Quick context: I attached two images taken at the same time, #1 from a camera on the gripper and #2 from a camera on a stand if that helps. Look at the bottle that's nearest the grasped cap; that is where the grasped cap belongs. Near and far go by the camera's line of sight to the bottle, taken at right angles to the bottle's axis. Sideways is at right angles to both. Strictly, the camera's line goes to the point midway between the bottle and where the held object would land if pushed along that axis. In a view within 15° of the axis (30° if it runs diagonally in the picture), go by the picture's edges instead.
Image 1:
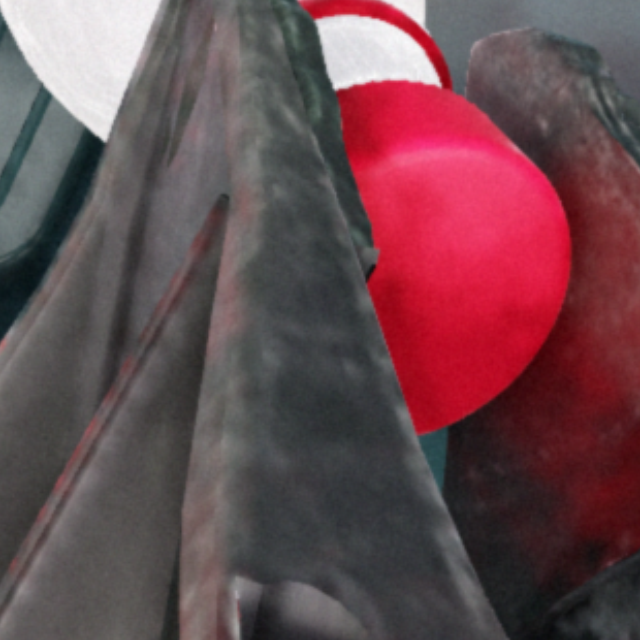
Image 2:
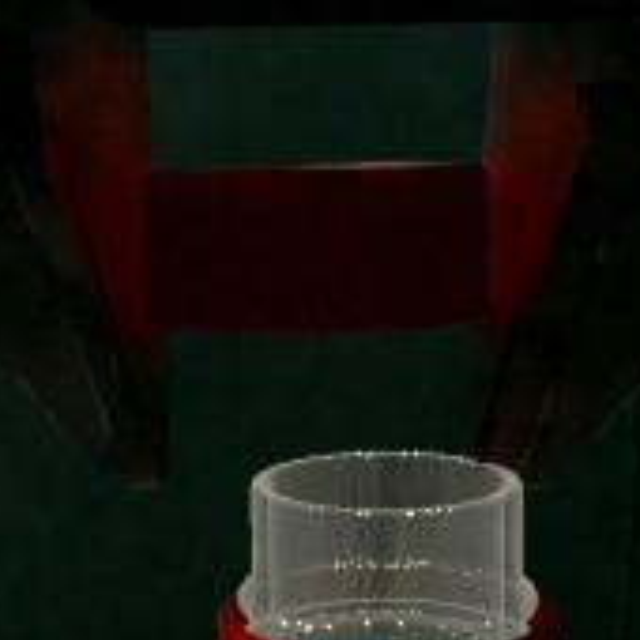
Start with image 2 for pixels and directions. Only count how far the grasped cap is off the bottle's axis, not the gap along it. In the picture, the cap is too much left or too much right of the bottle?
Too much left
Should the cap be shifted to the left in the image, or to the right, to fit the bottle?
It should be shifted to the right.
